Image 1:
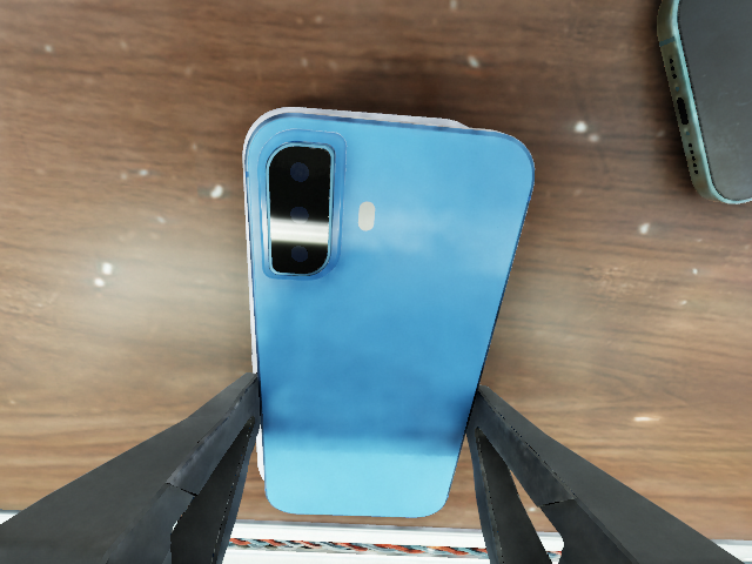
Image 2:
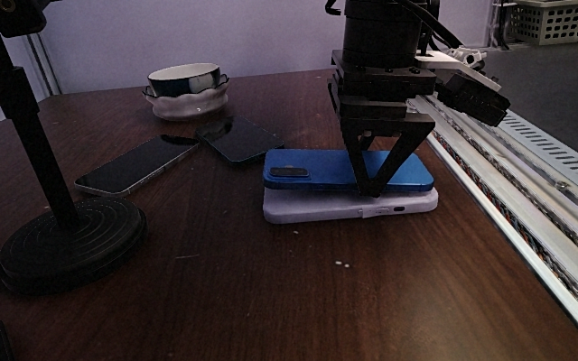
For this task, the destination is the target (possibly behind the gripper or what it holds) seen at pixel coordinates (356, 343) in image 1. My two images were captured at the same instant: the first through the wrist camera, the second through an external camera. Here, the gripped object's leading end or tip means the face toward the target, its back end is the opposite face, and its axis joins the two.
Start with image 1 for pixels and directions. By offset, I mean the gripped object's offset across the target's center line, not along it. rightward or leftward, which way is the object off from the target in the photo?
rightward
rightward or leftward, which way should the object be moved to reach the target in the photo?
leftward
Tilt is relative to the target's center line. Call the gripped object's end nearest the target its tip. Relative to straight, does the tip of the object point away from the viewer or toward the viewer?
toward
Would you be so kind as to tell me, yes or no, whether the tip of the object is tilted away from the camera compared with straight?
No
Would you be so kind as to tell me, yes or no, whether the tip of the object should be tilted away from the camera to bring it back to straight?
Yes
